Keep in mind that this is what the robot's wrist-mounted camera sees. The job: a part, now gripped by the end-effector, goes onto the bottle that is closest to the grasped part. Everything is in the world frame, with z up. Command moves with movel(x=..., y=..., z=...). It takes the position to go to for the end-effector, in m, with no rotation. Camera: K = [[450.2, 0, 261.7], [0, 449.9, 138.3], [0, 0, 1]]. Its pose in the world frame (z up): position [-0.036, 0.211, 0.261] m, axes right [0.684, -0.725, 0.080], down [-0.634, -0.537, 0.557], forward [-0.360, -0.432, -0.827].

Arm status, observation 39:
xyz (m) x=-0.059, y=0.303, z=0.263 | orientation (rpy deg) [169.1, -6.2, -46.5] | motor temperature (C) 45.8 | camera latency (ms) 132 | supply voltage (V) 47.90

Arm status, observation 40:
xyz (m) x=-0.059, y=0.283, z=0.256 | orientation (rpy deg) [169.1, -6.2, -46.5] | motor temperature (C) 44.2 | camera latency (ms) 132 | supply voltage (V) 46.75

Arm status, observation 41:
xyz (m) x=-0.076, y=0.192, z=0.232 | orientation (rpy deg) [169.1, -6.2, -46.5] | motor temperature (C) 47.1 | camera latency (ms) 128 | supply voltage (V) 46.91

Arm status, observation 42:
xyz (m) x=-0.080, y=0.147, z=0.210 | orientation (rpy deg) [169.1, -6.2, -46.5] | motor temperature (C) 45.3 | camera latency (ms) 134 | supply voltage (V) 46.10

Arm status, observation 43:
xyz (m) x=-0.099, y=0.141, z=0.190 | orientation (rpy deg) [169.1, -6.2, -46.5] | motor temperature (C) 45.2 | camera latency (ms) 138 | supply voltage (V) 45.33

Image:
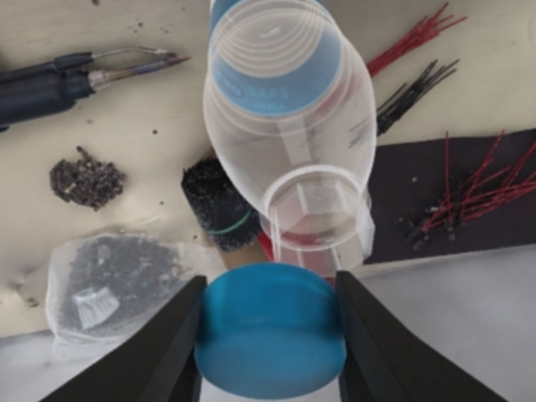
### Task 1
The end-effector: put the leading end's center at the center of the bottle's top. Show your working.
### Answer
Now at x=-0.099, y=0.141, z=0.190
Move by x=0.014, y=-0.007, z=-0.013
x: -0.099 + 0.014 = -0.085
y: 0.141 - 0.007 = 0.134
z: 0.190 - 0.013 = 0.177
Answer: movel(x=-0.085, y=0.134, z=0.177)
